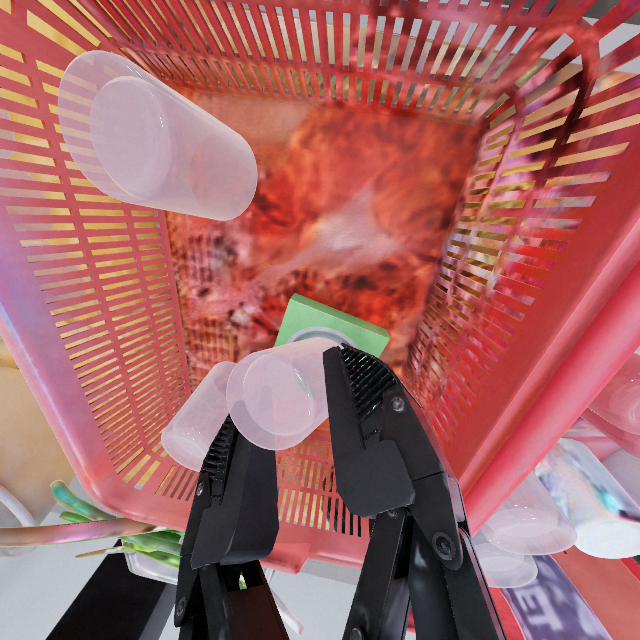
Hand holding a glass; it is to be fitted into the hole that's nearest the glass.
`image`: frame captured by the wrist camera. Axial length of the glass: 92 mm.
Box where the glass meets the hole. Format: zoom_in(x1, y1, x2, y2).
zoom_in(180, 280, 470, 570)
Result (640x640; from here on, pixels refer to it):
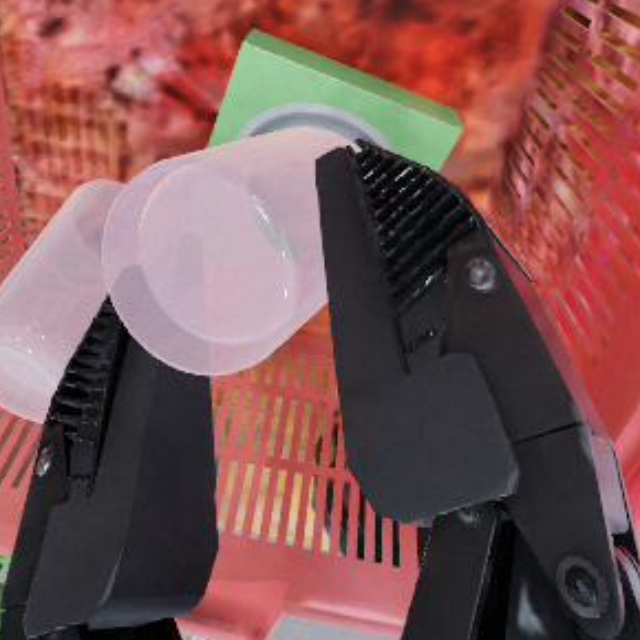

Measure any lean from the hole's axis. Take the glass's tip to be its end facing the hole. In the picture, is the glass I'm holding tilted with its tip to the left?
No

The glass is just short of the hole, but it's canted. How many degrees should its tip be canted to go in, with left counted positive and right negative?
+17°

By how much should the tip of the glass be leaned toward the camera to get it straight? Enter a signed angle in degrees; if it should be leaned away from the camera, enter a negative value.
24°

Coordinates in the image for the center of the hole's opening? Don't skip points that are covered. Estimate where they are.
(315, 176)

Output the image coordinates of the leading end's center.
(313, 199)

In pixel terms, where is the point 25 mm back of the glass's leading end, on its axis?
(291, 210)

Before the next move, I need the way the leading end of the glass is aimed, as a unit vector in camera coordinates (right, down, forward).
[0.34, 0.06, 0.94]

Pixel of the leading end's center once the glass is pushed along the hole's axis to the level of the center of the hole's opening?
(317, 176)

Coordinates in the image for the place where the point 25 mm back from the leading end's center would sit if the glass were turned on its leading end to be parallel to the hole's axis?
(307, 241)

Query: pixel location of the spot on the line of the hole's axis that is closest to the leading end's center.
(312, 199)
